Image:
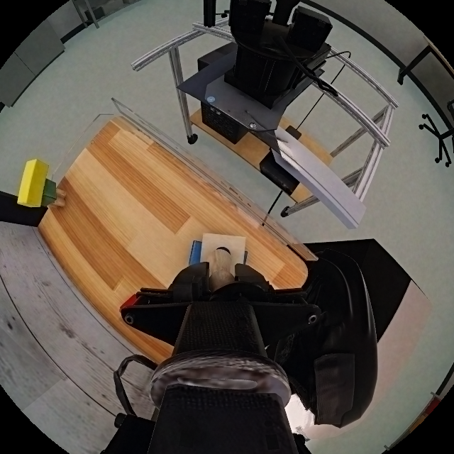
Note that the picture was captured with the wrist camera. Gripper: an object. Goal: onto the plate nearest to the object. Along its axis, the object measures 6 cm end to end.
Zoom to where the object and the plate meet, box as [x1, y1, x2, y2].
[170, 220, 270, 320]
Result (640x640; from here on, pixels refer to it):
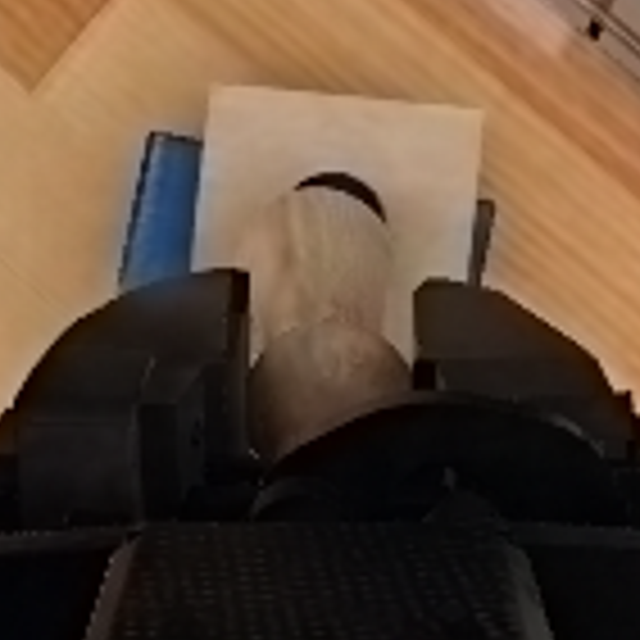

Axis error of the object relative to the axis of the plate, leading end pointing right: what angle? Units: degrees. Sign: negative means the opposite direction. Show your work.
Leading end at (314, 261)
50 mm back along its center line: (330, 406)
If it were straight, that would be at (324, 295)
The difference has a component of 6.5 px right
At about 9.02 px/mm, that's 6.5 / 9.02 = 0.7 mm
Its back end leans asin(0.7 / 50) = 1° that way, so its leading end points left
=> -1

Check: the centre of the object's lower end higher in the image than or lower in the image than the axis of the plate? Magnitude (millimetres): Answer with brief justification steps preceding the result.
Leading end at (314, 261), plate at (334, 227)
Gap along the axis ≈ 12.7 mm
Pushed straight on, it lands at (313, 256)
Its miss has a component of 28.7 px down in the image
Scale that way ≈ 6.17 px/mm
Offset = 28.7 / 6.17 = 4.7 mm
=> 4.7 mm lower

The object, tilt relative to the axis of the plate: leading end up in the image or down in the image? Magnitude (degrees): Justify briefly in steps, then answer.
Leading end at (314, 261)
50 mm back along its center line: (330, 406)
If it were straight, that would be at (324, 295)
The difference has a component of 113.9 px down in the image
At about 8.84 px/mm, that's 113.9 / 8.84 = 12.9 mm
Its back end leans asin(12.9 / 50) = 15° that way, so its leading end points up in the image
=> 15° up

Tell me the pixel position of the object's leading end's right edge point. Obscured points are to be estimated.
(393, 261)

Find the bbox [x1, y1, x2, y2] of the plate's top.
[181, 78, 486, 372]

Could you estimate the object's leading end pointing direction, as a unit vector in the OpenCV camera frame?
[-0.07, -0.16, 0.99]

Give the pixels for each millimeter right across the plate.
6.2

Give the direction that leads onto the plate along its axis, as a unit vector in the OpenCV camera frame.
[-0.06, 0.10, 0.99]

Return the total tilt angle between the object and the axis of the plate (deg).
15
